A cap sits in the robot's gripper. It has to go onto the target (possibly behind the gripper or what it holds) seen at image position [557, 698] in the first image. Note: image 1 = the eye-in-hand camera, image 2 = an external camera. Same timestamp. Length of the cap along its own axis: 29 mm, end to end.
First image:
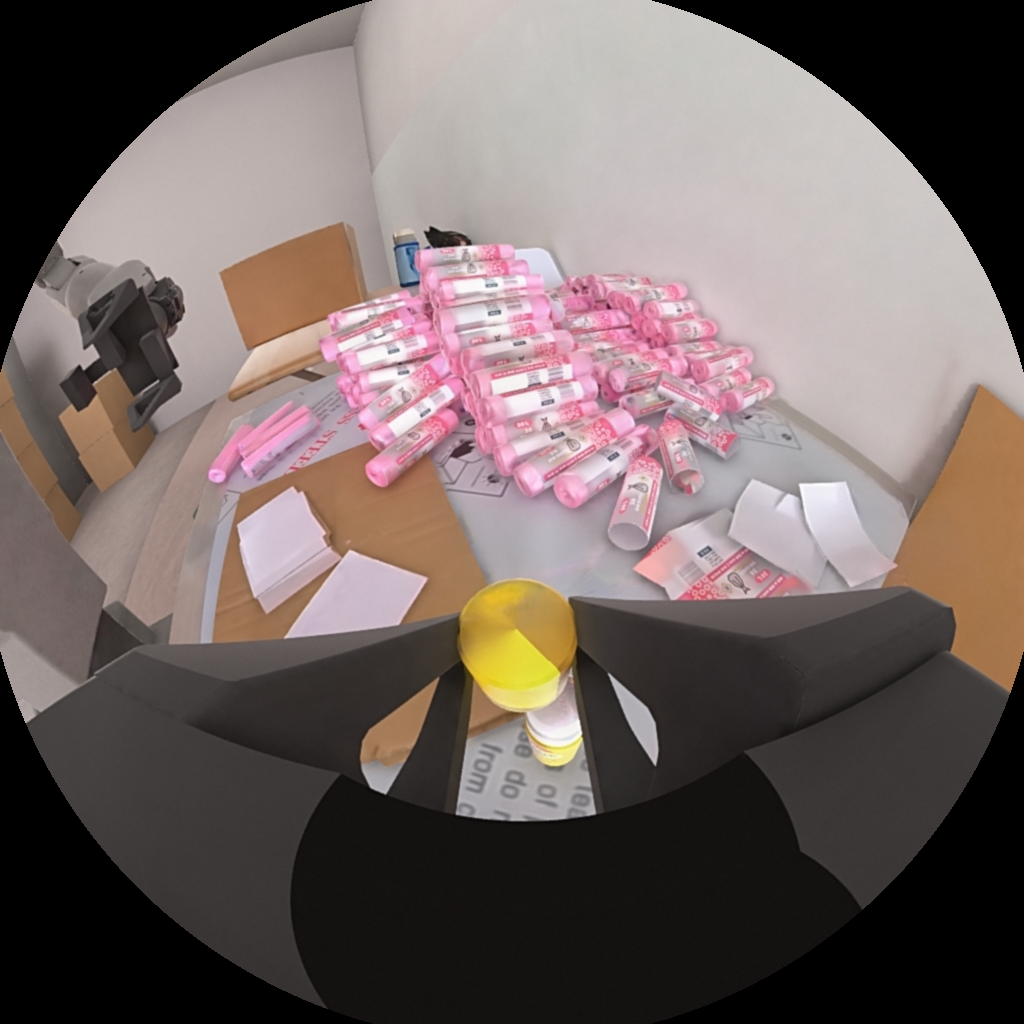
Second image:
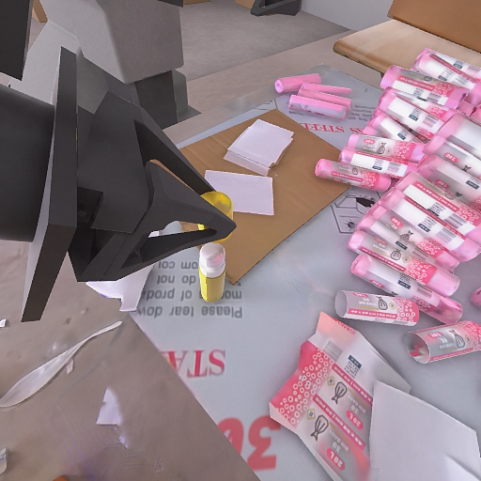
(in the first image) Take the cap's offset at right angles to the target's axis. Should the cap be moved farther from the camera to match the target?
No

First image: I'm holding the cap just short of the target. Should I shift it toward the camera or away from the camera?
I should shift it toward the camera.

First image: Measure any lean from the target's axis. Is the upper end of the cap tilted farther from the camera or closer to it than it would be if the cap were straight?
closer

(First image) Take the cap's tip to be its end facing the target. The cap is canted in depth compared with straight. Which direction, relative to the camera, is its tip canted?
Away from the camera

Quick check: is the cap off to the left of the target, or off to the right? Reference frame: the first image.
It's off to the left.

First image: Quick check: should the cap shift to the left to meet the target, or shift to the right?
It should shift to the right.

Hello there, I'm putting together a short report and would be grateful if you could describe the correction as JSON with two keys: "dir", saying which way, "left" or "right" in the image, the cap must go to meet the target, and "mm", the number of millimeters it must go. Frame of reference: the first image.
{"dir": "right", "mm": 9.3}
